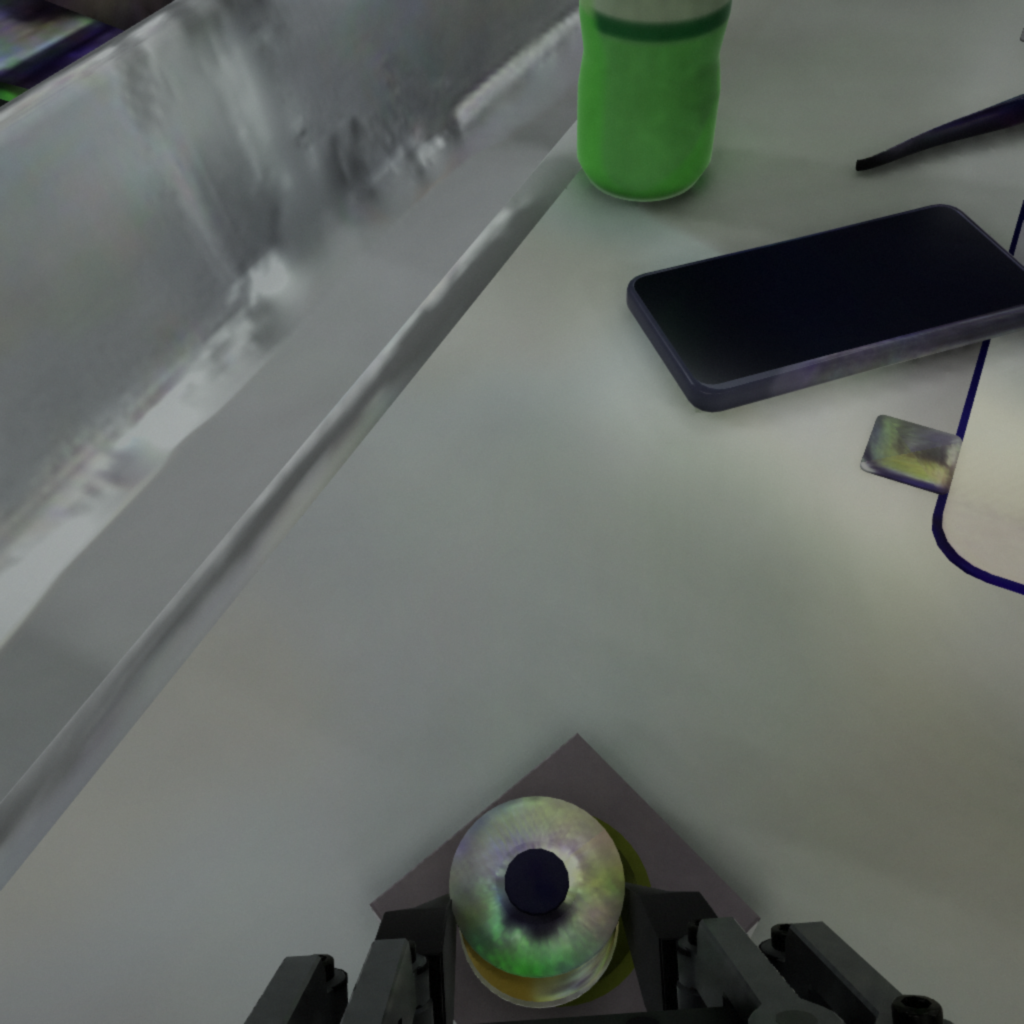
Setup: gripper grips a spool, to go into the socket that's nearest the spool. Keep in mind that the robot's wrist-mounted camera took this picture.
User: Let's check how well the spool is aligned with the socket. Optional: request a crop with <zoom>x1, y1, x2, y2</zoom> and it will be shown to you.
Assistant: <zoom>360, 654, 730, 1024</zoom>
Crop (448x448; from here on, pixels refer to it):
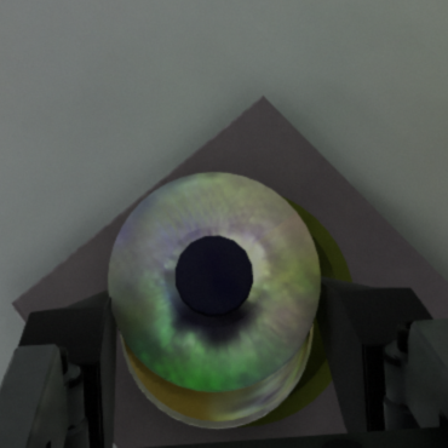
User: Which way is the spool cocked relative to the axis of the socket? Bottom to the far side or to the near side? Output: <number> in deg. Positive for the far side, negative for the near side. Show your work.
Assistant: If it were straight, the spool would be seen about 16° from end-on
It's seen about 16° from end-on
Its rear end leans 16 - 16 = 0°
Answer: 0
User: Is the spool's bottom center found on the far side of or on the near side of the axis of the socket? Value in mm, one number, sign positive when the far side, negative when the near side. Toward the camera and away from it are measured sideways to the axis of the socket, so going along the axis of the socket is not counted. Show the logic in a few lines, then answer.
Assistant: Bottom at x=216, y=323, socket at x=238, y=299
Gap along the axis ≈ 11.8 mm
Pushed straight in, it lands at x=217, y=340
Its miss has a component of 41.1 px to the near side
Scale that way ≈ 5.09 px/mm
Offset = 41.1 / 5.09 = 8.1 mm
Answer: -8.1
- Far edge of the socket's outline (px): x=234, y=200
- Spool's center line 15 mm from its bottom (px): x=215, y=298
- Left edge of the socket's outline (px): x=137, y=301
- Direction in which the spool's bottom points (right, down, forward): [0.04, 0.63, 0.77]
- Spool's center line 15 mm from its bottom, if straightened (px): x=214, y=298
